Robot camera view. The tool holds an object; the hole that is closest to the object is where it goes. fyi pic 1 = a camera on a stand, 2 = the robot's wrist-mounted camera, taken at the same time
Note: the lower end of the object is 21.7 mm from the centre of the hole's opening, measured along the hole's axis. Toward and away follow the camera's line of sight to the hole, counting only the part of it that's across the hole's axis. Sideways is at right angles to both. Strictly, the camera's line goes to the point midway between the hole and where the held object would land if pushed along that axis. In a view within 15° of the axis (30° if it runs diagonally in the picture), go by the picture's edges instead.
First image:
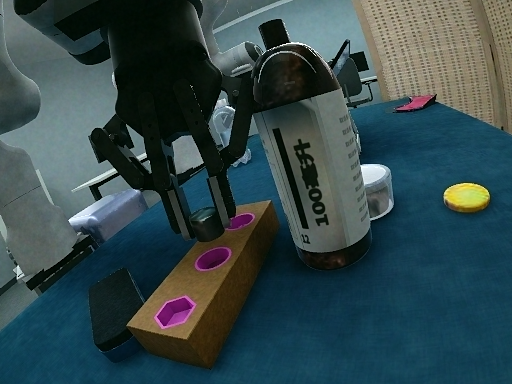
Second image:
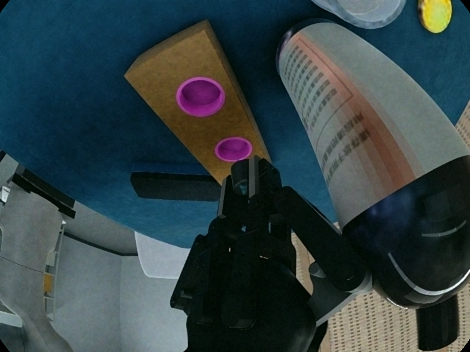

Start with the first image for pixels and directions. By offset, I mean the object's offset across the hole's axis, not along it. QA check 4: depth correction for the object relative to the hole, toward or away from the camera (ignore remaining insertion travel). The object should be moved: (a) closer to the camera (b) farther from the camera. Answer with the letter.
b

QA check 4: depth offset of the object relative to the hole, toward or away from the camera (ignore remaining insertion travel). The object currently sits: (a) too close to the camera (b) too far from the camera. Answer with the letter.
a

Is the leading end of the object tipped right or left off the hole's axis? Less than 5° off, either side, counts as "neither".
neither
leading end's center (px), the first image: (210,234)
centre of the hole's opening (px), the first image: (212,258)
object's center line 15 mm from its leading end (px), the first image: (203,216)
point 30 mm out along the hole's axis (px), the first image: (197,226)
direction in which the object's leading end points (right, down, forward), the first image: [0.26, 0.90, 0.34]
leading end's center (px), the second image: (244,168)
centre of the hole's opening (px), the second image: (233,150)
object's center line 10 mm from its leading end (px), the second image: (246,178)
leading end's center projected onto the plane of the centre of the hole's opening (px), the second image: (242,147)
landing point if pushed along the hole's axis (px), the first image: (221,257)

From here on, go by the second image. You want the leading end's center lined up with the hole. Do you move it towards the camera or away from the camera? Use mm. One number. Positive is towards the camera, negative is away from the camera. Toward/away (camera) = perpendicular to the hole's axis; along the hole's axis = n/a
-2.9
